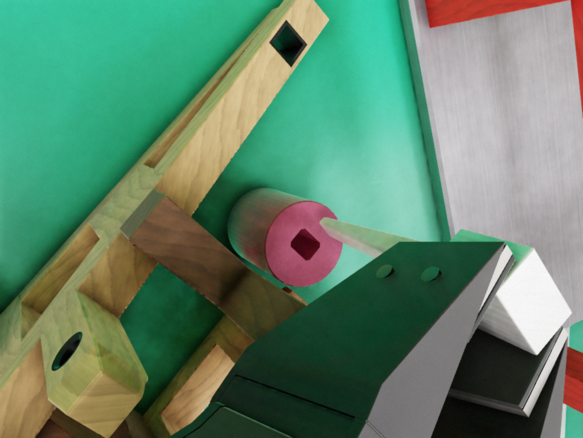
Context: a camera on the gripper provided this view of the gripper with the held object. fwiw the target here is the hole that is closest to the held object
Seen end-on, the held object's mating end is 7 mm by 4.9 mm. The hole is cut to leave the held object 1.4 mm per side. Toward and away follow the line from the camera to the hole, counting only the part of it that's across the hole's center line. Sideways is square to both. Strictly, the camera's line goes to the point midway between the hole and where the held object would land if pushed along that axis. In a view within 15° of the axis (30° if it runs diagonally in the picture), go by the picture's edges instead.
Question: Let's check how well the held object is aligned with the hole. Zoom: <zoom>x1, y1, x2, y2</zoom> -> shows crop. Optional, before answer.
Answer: <zoom>240, 150, 380, 290</zoom>
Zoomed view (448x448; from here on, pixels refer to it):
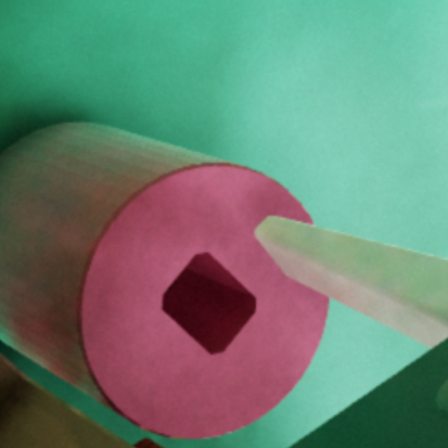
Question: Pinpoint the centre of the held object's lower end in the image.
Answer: [277, 244]
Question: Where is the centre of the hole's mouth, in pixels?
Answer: [209, 303]
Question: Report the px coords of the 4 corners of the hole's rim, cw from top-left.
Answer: [202, 246], [262, 303], [216, 360], [155, 303]
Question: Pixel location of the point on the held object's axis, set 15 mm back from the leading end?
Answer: [353, 272]
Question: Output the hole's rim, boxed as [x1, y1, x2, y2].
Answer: [155, 246, 262, 360]
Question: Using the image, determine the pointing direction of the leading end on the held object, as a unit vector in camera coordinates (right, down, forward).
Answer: [-0.43, -0.16, 0.89]
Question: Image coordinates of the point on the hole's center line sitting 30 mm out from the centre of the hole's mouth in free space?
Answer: [358, 370]
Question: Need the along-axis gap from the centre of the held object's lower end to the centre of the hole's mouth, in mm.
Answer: 5.7
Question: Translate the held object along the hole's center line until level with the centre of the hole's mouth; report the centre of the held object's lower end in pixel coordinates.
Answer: [251, 235]
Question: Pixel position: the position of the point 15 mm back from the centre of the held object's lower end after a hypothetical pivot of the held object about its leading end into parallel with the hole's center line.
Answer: [353, 272]
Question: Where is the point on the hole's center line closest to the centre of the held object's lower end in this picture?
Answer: [234, 315]
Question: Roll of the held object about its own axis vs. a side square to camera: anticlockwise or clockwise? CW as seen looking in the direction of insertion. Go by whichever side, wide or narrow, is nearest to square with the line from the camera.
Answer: clockwise
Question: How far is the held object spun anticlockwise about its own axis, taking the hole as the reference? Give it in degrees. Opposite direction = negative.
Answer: -6
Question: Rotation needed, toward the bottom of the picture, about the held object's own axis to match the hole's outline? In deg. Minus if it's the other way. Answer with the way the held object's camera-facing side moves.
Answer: 6
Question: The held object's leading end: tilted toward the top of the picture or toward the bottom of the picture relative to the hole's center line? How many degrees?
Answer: 0 degrees
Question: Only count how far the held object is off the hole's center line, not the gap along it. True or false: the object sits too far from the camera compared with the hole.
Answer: True
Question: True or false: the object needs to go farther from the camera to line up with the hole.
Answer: False
